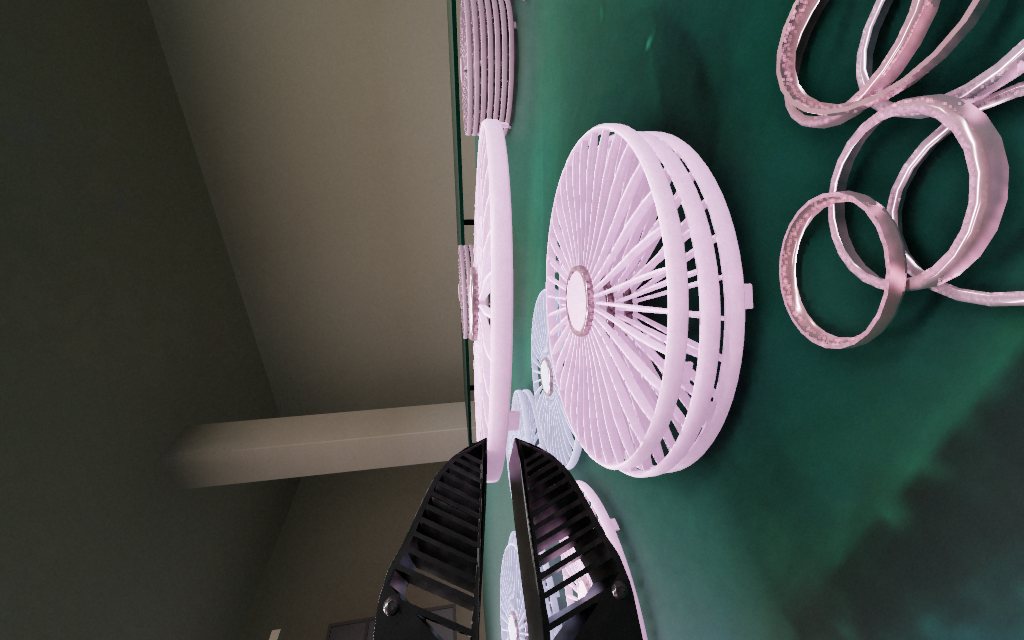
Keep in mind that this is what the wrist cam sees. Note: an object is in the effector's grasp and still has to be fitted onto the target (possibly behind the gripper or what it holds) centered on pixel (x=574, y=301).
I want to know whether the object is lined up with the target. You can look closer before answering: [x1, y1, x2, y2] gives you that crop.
[290, 80, 810, 600]
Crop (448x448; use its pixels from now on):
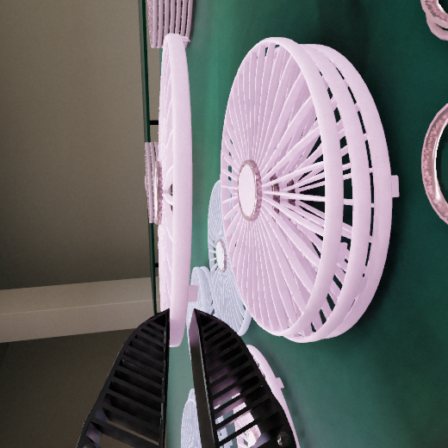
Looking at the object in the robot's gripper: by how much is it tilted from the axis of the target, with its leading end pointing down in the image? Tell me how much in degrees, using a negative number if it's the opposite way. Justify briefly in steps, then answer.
Leading end at (179, 193)
10 mm back along its center line: (159, 193)
If it were straight, that would be at (159, 194)
The difference has a component of 1.1 px up in the image
At about 2.02 px/mm, that's 1.1 / 2.02 = 0.5 mm
Its back end leans asin(0.5 / 10) = 3° that way, so its leading end points down in the image
Answer: 3
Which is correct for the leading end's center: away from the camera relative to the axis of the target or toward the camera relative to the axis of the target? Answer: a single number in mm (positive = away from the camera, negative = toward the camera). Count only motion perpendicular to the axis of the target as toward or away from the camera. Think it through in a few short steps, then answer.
Leading end at (179, 193), target at (245, 190)
Gap along the axis ≈ 34.0 mm
Pushed straight on, it lands at (245, 189)
Its miss has a component of 0.0 px toward the camera
Scale that way ≈ 0.61 px/mm
Offset = 0.0 / 0.61 = 0.0 mm
Answer: 0.0
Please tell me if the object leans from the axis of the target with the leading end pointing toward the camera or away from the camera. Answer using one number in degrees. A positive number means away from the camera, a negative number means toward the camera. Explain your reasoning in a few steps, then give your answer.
If it were straight, the object would be seen about 83° from end-on
It's seen about 85° from end-on
Its back end leans 85 - 83 = 2° away from the camera, so its leading end points toward the camera
Answer: -2
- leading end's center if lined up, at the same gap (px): (179, 193)
